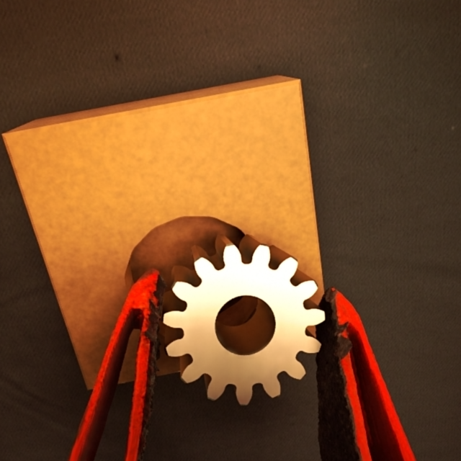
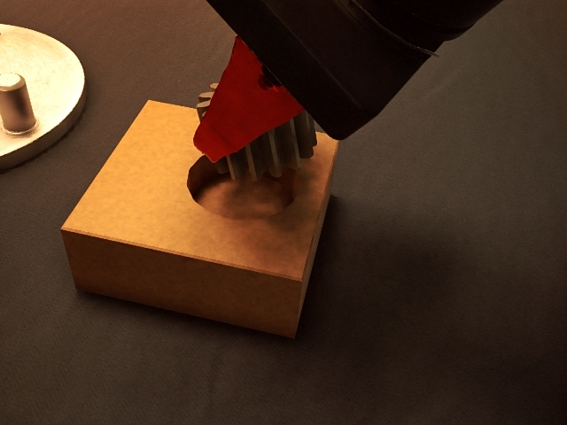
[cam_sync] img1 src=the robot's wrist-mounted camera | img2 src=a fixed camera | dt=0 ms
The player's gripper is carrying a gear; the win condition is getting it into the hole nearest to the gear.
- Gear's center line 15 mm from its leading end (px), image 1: [239, 314]
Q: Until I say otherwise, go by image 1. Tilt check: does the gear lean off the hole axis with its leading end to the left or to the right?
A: Left
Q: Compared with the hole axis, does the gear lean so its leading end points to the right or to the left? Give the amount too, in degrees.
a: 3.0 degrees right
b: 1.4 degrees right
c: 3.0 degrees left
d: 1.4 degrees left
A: c
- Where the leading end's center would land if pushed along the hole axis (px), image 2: [262, 166]
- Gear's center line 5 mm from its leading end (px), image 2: [261, 139]
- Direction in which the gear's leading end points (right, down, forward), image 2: [0.16, 0.78, 0.60]
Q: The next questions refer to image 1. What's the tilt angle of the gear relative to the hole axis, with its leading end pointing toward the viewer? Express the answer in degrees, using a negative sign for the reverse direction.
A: -14.3
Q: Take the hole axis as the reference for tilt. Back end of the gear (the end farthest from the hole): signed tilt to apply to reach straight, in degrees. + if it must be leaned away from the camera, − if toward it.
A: 14.3°
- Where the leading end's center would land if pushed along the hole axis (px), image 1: [230, 289]
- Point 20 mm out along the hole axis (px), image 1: [197, 313]
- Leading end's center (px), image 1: [233, 301]
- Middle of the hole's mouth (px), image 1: [195, 281]
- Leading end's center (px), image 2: [263, 150]
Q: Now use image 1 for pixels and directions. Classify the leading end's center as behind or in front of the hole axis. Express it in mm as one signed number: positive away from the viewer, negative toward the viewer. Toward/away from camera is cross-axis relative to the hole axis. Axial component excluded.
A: 4.7
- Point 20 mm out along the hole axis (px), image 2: [245, 139]
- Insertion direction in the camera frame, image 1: [-0.10, -0.34, 0.94]
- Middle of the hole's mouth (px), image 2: [243, 180]
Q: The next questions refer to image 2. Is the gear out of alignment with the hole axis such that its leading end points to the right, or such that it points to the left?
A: Right
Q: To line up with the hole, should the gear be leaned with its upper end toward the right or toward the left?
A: Its upper end should be leaned toward the right.
